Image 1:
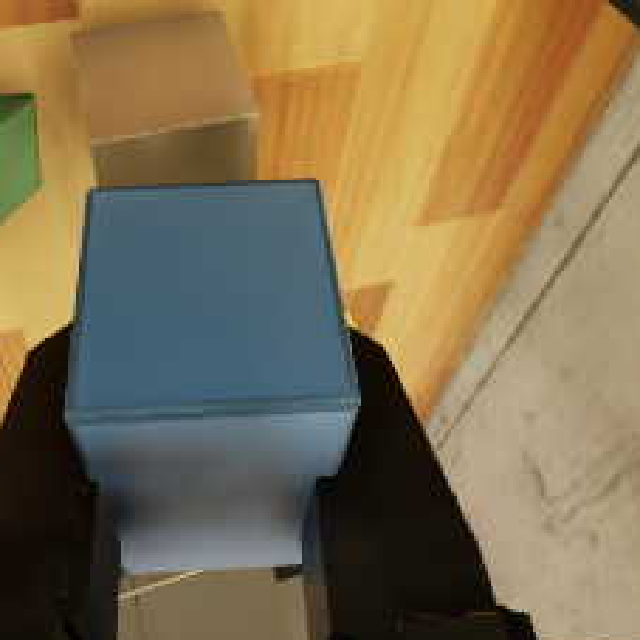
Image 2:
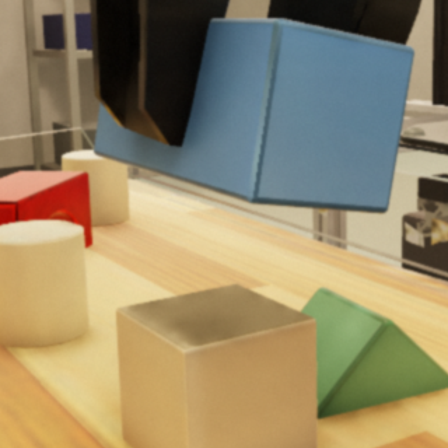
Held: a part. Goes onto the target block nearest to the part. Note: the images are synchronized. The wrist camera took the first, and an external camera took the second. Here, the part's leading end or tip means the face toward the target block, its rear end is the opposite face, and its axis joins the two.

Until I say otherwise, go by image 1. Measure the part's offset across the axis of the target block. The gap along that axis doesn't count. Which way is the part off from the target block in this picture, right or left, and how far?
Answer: Left, 0.6 mm
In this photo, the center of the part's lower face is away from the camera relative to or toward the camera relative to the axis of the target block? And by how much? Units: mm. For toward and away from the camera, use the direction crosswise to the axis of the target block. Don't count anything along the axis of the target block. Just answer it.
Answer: Toward, 4.4 mm
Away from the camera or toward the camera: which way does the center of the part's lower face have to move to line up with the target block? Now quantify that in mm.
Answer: Away, 4.4 mm
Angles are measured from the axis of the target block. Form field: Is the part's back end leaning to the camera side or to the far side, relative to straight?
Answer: The back end leans 2° to the camera side.
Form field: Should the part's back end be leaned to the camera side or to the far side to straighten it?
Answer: The back end should be leaned 2° to the far side.
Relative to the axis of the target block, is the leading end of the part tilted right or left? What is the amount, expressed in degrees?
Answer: Right, 11°
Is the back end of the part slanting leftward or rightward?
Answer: It slants leftward.
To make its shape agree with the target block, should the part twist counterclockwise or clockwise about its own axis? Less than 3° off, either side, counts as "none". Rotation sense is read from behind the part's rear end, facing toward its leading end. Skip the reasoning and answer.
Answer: none
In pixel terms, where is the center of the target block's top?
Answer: (180, 184)
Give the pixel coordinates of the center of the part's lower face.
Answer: (208, 304)
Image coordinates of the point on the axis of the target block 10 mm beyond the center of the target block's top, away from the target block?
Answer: (192, 229)
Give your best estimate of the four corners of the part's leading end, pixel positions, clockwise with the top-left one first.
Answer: (85, 183), (321, 173), (289, 385), (130, 393)
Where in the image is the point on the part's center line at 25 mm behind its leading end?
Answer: (215, 480)
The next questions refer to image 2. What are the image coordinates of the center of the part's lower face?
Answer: (225, 182)
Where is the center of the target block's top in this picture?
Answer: (212, 312)
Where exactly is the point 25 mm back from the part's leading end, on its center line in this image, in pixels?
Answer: (244, 49)
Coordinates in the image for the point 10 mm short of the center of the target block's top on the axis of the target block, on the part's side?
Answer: (211, 263)
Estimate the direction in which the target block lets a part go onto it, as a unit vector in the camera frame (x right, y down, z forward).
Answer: [0.03, 0.98, 0.19]
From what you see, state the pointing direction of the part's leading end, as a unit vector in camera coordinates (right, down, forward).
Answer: [-0.14, 0.98, 0.10]
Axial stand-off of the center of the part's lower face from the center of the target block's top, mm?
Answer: 26.7 mm
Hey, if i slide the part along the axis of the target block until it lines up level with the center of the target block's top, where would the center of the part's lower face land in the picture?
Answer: (229, 316)
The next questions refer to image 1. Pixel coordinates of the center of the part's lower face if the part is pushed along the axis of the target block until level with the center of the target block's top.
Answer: (172, 170)
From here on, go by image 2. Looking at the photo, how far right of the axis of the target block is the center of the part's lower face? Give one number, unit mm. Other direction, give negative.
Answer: 3.2
